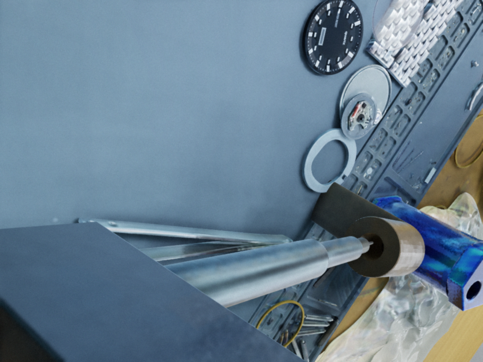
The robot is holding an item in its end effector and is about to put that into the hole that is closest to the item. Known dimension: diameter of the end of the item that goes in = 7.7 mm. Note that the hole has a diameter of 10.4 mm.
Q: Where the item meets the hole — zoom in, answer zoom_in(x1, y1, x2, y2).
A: zoom_in(320, 200, 430, 310)
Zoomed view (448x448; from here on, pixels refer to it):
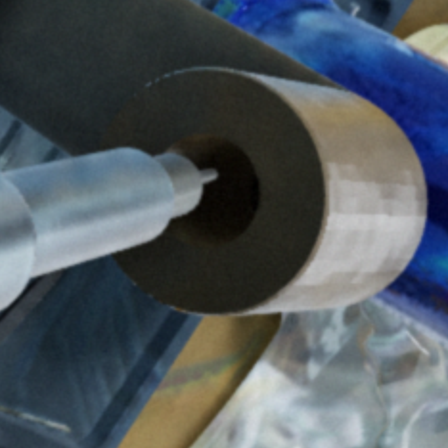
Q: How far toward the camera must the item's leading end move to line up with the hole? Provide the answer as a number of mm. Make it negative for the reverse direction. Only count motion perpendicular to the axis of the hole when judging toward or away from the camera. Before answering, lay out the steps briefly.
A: Leading end at (212, 174), hole at (204, 190)
Gap along the axis ≈ 7.2 mm
Pushed straight in, it lands at (243, 176)
Its miss has a component of 38.7 px toward the camera
Scale that way ≈ 10.53 px/mm
Offset = 38.7 / 10.53 = 3.7 mm
Final answer: -3.7
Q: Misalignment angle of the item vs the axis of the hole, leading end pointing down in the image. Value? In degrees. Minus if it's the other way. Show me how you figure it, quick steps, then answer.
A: Leading end at (212, 174)
30 mm back along its center line: (67, 211)
If it were straight, that would be at (58, 163)
The difference has a component of 47.9 px down in the image
At about 13.28 px/mm, that's 47.9 / 13.28 = 3.6 mm
Its tail end leans asin(3.6 / 30) = 7° that way, so its leading end points up in the image
Final answer: -7
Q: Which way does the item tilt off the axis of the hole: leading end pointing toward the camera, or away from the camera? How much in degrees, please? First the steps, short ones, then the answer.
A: Leading end at (212, 174)
30 mm back along its center line: (67, 211)
If it were straight, that would be at (58, 163)
The difference has a component of 9.8 px toward the camera
At about 12.05 px/mm, that's 9.8 / 12.05 = 0.8 mm
Its tail end leans asin(0.8 / 30) = 2° that way, so its leading end points away from the camera
Final answer: Away, 2°
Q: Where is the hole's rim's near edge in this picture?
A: (259, 194)
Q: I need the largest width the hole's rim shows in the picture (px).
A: 114 px
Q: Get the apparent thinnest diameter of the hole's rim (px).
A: 107 px
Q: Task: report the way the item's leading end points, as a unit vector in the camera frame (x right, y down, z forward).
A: [0.59, 0.01, 0.81]
